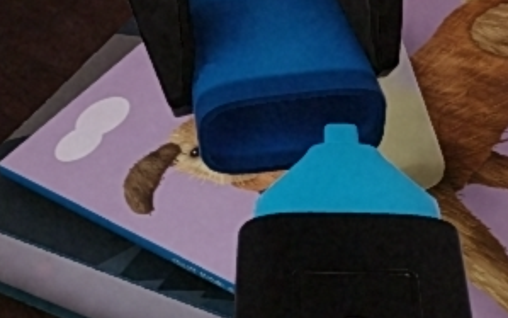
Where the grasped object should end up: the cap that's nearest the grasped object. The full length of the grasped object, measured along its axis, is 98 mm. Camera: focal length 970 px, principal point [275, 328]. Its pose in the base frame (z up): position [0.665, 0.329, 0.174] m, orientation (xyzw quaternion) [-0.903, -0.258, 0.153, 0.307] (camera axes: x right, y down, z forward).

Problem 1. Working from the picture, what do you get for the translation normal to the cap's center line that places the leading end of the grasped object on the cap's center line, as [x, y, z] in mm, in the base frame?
[-4.6, -4.5, -0.2]
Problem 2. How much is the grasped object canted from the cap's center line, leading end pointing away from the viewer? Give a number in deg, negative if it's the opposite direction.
4.4
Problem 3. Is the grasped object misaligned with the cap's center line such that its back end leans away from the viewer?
No
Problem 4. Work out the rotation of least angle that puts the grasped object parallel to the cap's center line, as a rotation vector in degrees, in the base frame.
[2, 2, 10]
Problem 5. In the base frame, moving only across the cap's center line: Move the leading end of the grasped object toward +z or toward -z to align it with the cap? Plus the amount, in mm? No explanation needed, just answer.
0.2 mm -z
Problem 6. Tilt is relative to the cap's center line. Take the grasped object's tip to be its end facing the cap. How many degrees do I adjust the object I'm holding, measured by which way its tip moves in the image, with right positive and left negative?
-9.8°
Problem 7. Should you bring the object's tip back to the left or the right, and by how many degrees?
The left, 9.8°
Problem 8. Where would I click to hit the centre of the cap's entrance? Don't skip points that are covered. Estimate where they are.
[293, 132]
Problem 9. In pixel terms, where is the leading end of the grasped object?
[340, 127]
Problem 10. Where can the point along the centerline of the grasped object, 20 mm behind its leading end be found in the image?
[345, 224]
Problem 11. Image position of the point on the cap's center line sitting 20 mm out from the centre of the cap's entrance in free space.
[322, 230]
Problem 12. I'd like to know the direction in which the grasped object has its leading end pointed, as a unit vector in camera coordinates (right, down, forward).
[0.01, -0.75, 0.66]
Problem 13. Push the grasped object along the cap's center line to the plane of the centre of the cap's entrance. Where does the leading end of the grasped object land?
[338, 122]
